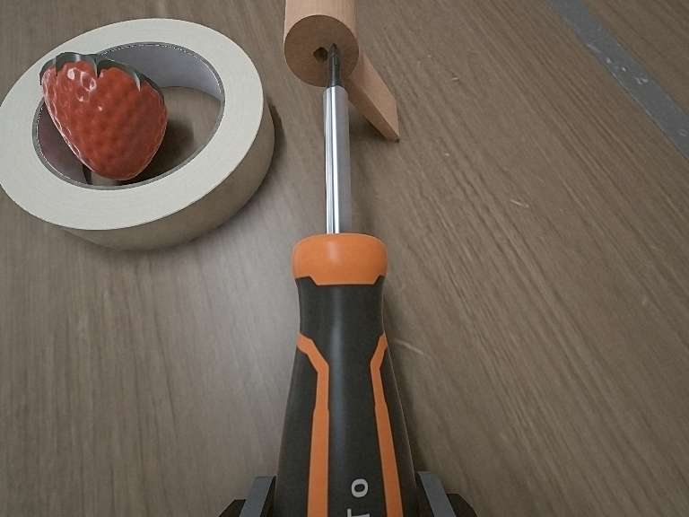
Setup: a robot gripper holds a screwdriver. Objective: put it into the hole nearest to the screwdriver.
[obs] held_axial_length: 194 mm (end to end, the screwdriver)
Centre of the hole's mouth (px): [321, 55]
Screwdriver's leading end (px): [334, 44]
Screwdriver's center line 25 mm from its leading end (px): [335, 109]
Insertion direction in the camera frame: [-0.02, -0.95, 0.32]
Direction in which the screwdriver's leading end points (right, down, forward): [-0.03, -0.99, 0.15]
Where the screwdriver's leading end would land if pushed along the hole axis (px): [334, 42]
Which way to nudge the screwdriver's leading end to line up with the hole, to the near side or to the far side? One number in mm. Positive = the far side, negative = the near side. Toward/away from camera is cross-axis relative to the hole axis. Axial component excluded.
4.8
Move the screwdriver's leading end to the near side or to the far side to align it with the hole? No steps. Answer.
Far side
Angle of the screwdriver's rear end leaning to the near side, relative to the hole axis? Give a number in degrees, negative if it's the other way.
-10
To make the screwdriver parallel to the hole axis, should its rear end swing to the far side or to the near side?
Near side
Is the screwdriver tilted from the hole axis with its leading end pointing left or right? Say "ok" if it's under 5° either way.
ok
